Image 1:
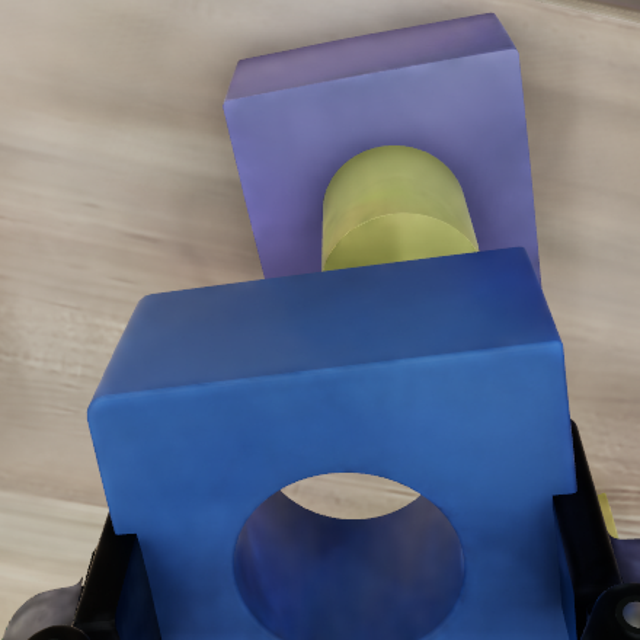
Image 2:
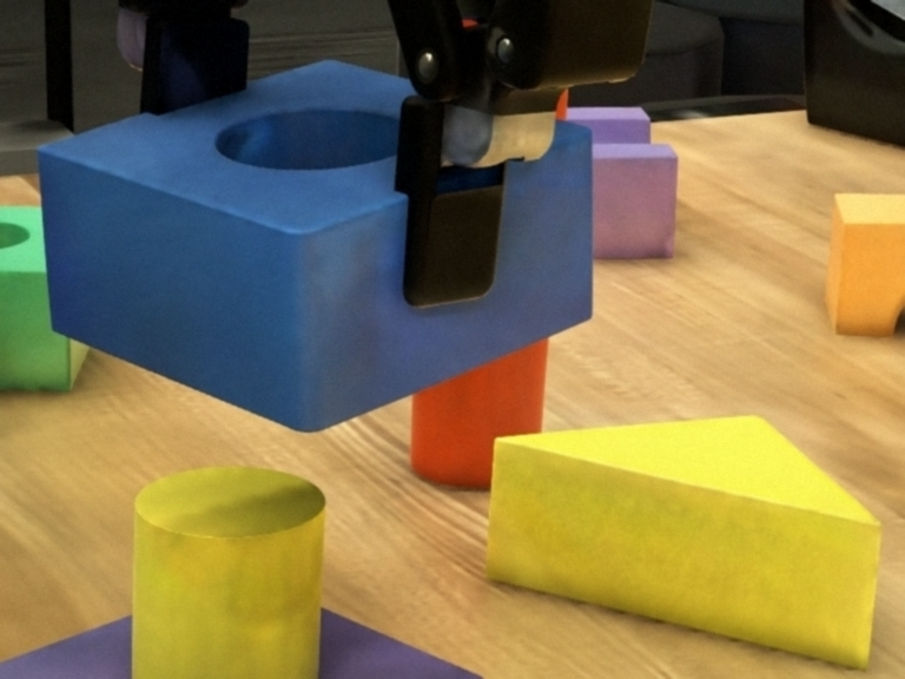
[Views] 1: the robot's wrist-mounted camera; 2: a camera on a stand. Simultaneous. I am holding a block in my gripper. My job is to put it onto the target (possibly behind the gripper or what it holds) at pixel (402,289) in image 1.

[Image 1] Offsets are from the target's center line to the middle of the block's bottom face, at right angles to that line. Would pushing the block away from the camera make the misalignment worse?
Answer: Yes
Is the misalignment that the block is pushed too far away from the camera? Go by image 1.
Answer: Yes
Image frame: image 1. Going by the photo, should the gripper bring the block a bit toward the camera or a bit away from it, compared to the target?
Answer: A bit toward the camera, 13 mm.
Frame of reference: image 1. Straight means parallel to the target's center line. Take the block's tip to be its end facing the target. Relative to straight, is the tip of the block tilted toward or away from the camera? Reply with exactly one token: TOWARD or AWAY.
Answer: AWAY
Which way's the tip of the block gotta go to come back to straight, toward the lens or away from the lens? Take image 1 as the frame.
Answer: Toward
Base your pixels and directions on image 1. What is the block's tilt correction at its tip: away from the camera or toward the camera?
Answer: The tip needs 5° toward the camera.
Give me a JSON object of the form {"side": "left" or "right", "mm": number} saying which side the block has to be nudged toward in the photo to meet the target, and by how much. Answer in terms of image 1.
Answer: {"side": "right", "mm": 13}
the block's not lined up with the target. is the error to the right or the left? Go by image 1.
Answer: to the left
